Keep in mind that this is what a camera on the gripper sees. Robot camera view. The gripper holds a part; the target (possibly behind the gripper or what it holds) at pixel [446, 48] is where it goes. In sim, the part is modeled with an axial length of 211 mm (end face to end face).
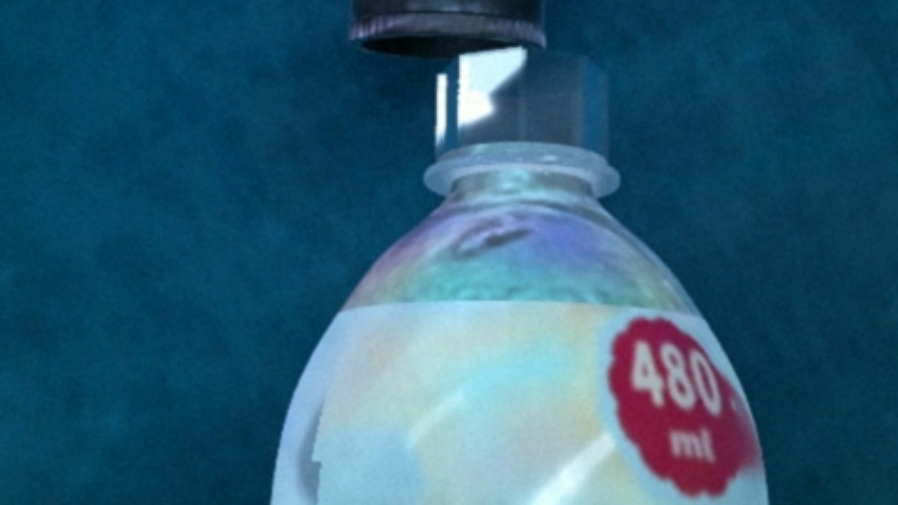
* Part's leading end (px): [522, 75]
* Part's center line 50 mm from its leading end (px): [518, 408]
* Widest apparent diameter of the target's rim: 170 px
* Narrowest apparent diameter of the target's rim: 23 px
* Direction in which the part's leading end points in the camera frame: [0.02, -0.97, 0.24]
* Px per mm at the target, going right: 6.3
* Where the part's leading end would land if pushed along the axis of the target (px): [523, 45]
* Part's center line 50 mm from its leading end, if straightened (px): [513, 403]
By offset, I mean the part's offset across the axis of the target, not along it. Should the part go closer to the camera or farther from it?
Farther
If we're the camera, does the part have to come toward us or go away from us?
away from us
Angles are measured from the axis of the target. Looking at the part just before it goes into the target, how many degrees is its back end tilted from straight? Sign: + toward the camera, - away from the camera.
+12°
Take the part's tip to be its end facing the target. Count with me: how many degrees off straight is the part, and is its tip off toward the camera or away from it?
12 degrees, away from the camera.
